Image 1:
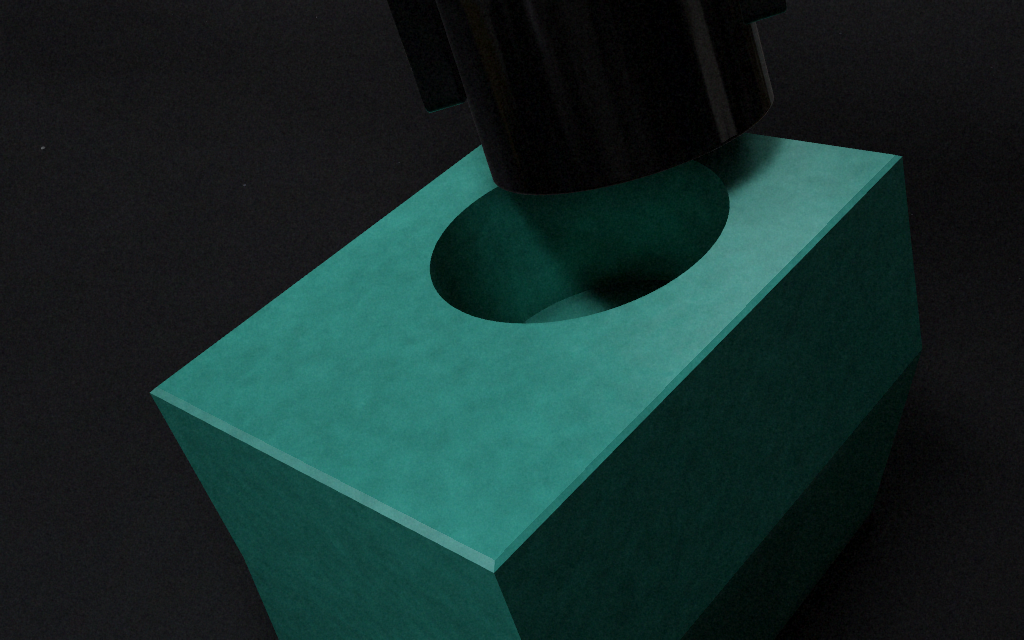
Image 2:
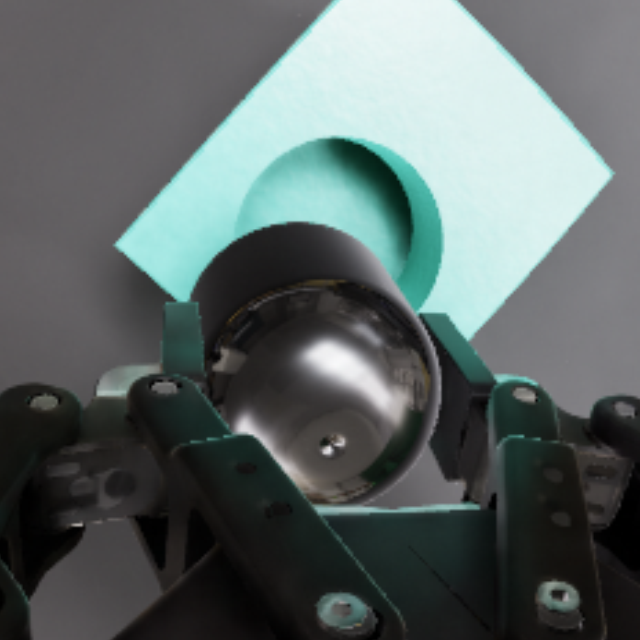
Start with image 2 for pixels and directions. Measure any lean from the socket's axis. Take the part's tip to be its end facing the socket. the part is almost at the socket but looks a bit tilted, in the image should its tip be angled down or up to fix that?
its tip should be angled down.
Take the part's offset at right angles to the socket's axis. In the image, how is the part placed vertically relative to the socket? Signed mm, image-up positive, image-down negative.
-19 mm
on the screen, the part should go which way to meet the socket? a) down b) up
b
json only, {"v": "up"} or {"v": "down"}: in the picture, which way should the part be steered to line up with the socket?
{"v": "up"}
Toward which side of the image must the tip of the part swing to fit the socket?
Right
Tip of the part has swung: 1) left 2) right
1
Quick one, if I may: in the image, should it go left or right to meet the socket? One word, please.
right
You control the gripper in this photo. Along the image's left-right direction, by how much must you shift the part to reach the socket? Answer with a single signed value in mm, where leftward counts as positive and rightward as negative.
-12 mm
